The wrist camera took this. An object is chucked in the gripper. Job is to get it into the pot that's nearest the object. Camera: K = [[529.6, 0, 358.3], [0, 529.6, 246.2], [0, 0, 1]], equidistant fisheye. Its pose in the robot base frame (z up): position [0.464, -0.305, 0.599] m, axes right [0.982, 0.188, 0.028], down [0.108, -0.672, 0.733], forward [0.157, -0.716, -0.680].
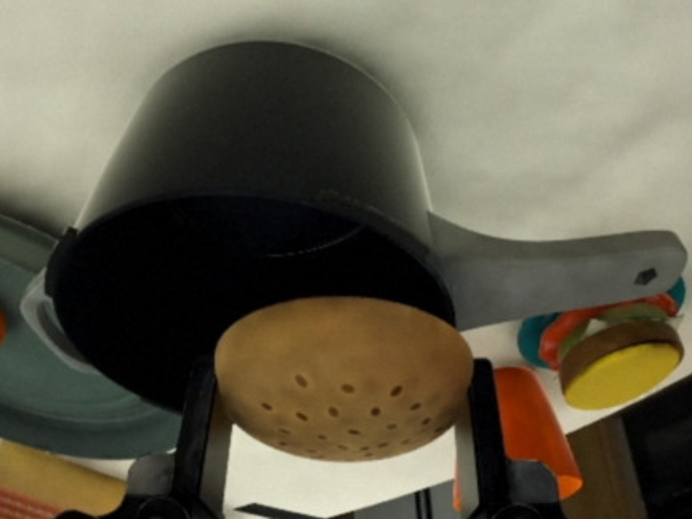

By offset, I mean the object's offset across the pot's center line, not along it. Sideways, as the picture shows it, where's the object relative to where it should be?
Too far right

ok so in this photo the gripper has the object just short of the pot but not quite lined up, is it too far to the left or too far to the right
too far to the right

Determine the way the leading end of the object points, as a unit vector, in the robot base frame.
[0.05, 0.05, -1.00]

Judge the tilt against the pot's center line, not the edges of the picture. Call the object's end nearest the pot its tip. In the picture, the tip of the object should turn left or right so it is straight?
left

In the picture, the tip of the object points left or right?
right

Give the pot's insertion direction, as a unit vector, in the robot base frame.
[0.00, 0.00, -1.00]

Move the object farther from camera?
Yes

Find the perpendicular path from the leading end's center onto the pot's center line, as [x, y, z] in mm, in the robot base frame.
[-25.1, -7.5, 0.0]

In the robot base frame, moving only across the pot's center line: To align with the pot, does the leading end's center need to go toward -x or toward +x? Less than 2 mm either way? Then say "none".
-x

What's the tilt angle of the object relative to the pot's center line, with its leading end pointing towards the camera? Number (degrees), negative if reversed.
2
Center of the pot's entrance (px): (249, 344)
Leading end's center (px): (343, 368)
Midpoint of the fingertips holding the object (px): (342, 358)
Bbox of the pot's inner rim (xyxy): [58, 194, 449, 423]
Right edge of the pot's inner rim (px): (444, 352)
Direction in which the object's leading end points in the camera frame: [0.03, -0.76, 0.65]
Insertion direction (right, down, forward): [-0.03, -0.73, 0.68]
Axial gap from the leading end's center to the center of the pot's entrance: 9.6 mm
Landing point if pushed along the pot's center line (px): (343, 338)
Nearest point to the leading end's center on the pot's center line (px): (246, 374)
